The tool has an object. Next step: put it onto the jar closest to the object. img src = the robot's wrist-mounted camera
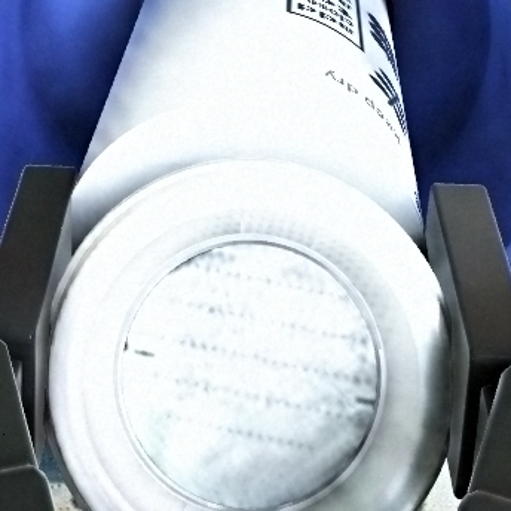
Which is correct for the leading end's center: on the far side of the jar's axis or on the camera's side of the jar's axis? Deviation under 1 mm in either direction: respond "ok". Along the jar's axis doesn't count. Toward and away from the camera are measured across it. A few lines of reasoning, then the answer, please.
Leading end at (248,370), jar at (240,274)
Gap along the axis ≈ 16.6 mm
Pushed straight on, it lands at (253,297)
Its miss has a component of 21.3 px away from the camera
Scale that way ≈ 6.77 px/mm
Offset = 21.3 / 6.77 = 3.1 mm
Final answer: far side
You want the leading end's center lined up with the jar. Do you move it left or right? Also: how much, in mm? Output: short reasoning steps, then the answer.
Leading end at (248,370), jar at (240,274)
Gap along the axis ≈ 16.6 mm
Pushed straight on, it lands at (253,297)
Its miss has a component of 14.5 px right
Scale that way ≈ 7.63 px/mm
Offset = 14.5 / 7.63 = 1.9 mm
Final answer: left, 1.9 mm
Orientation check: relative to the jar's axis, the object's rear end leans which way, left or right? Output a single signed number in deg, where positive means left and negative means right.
-3
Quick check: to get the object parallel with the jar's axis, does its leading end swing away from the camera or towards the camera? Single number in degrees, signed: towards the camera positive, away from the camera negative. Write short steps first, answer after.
Leading end at (248,370)
10 mm back along its center line: (252,390)
If it were straight, that would be at (244,422)
The difference has a component of 28.4 px towards the camera
At about 7.68 px/mm, that's 28.4 / 7.68 = 3.7 mm
Its rear end leans asin(3.7 / 10) = 22° that way, so its leading end points away from the camera
Final answer: 22
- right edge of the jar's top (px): (431,292)
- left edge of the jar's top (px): (53,257)
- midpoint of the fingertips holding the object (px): (251,227)
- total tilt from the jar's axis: 22°
